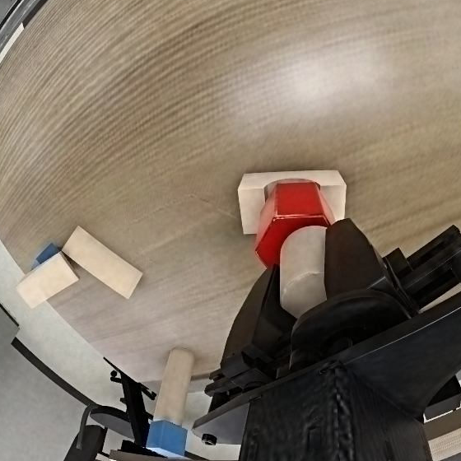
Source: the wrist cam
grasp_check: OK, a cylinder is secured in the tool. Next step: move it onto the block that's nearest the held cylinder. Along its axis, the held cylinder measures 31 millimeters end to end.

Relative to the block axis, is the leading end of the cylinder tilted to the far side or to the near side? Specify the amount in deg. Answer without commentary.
0°

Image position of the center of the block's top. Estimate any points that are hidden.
(299, 252)

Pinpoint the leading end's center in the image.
(313, 253)

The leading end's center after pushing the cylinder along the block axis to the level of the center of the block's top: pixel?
(312, 249)

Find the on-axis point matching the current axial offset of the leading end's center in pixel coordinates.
(300, 256)

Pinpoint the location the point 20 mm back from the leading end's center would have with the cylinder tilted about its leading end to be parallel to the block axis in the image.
(318, 283)
